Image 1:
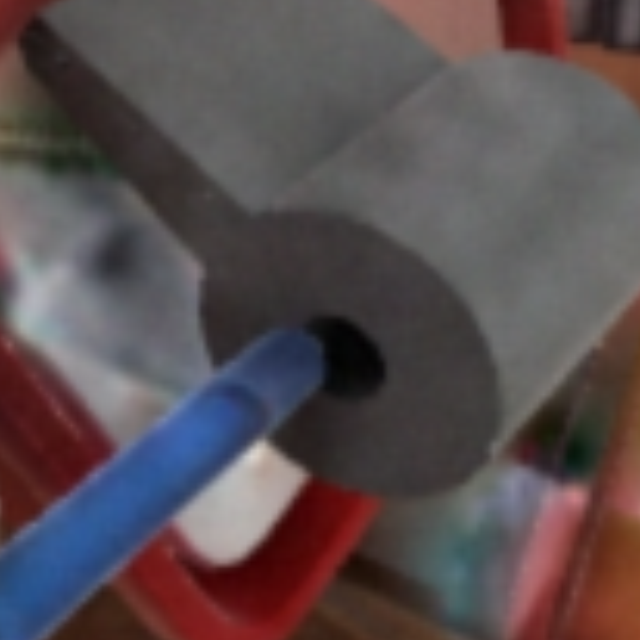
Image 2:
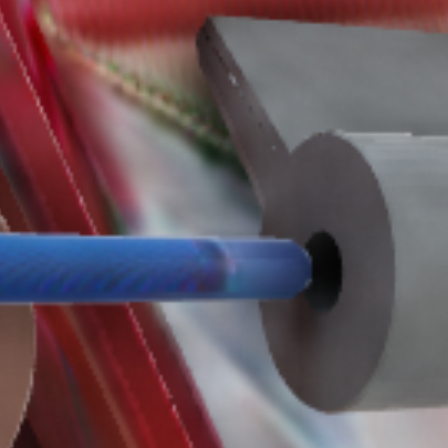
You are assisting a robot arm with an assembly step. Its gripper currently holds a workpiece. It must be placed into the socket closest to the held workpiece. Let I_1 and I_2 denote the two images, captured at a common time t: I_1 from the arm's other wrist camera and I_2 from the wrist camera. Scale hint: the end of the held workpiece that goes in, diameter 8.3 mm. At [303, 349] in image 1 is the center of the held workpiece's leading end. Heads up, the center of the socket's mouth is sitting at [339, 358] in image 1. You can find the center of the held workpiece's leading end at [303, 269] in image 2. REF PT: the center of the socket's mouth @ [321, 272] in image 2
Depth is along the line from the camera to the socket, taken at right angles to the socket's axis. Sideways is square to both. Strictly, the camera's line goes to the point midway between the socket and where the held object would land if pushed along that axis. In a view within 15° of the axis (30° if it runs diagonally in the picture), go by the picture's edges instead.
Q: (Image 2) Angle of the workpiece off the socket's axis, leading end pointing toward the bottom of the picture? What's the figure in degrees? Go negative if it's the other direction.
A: 0
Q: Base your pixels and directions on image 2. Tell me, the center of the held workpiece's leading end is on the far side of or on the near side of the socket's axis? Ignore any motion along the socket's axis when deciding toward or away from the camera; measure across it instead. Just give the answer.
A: Far side
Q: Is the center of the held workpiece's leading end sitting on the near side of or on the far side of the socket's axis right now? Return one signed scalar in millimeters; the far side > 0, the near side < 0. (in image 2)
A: 4.0
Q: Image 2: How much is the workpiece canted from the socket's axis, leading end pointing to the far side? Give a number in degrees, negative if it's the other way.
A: -1
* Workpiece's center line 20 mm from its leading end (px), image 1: [199, 439]
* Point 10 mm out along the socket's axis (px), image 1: [290, 403]
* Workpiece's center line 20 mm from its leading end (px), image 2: [163, 269]
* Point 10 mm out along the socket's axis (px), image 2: [252, 272]
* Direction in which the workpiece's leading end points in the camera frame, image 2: [0.91, 0.04, 0.41]
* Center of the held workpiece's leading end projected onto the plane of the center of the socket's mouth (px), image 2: [306, 269]
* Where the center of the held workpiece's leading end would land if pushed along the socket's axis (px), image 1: [305, 348]
